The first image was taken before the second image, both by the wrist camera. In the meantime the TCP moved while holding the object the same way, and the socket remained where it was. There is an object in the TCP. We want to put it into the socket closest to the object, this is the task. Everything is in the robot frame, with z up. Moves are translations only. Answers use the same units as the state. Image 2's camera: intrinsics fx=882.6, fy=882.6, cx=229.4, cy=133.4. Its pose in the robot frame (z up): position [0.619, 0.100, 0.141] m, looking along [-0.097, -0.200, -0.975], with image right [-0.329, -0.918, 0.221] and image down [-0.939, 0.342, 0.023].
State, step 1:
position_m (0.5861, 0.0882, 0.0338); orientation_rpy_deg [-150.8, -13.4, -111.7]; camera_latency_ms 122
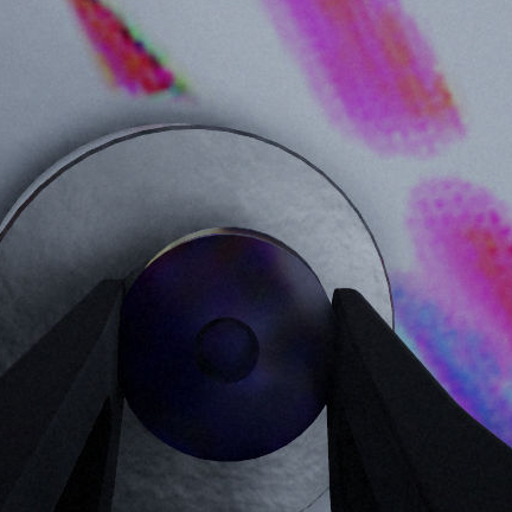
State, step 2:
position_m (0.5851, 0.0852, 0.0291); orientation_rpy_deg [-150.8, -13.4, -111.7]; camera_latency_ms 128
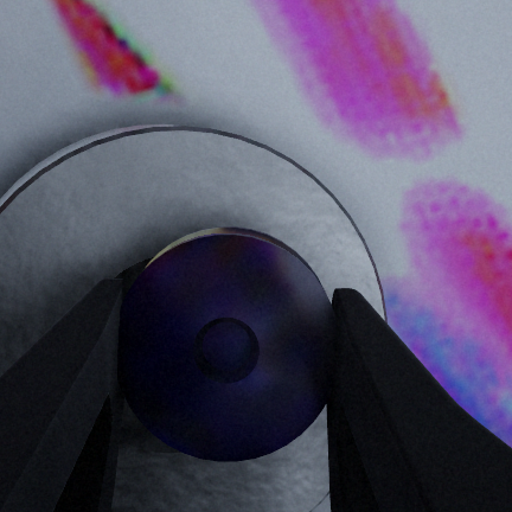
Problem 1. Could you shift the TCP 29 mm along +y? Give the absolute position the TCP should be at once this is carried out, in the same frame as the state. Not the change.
(0.5851, 0.1142, 0.0291)

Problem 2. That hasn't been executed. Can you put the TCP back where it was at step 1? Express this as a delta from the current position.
(0.0010, 0.0030, 0.0047)

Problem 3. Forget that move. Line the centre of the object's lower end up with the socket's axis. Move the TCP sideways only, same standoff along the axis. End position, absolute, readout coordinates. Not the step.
(0.5822, 0.0922, 0.0291)

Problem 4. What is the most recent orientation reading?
[-150.8, -13.4, -111.7]
